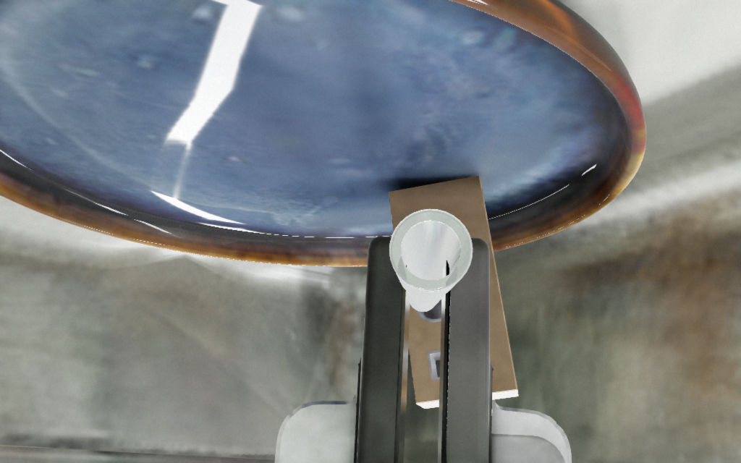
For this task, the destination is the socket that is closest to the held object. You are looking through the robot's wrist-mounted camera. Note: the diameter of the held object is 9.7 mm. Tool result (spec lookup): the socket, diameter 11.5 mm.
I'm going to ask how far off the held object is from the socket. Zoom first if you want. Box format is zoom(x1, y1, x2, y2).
zoom(380, 260, 480, 360)
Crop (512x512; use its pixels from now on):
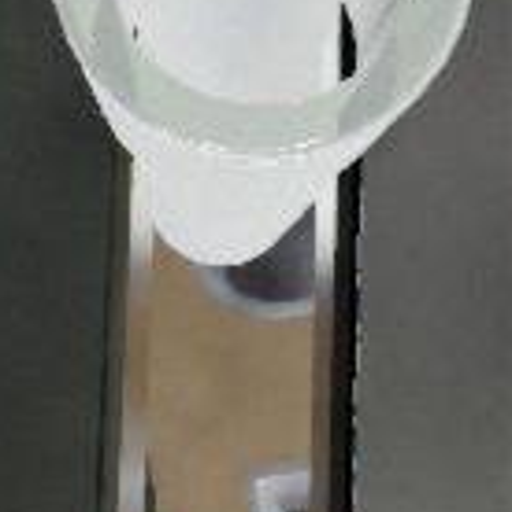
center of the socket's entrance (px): x=279, y=219
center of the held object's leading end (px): x=220, y=191
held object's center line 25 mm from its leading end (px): x=222, y=176
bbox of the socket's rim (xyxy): [194, 136, 364, 302]
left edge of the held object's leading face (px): x=145, y=194
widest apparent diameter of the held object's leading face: 150 px
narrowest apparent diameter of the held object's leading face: 147 px
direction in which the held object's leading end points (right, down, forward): [0.07, 0.12, 0.99]
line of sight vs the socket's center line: 13.9°
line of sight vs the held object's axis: 2.0°
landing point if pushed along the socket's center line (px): x=236, y=217
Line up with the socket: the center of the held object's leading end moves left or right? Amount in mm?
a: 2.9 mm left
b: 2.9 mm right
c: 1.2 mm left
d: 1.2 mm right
b
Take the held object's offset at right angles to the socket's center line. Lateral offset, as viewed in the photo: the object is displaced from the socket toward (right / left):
Left
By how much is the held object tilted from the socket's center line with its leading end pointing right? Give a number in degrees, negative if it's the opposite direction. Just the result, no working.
-7.5
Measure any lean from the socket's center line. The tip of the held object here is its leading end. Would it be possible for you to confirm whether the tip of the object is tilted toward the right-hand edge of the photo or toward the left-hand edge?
It is tilted toward the left-hand edge.
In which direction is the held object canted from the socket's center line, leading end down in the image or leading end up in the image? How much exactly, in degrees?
up, 10.8°
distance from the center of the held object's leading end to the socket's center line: 2.9 mm
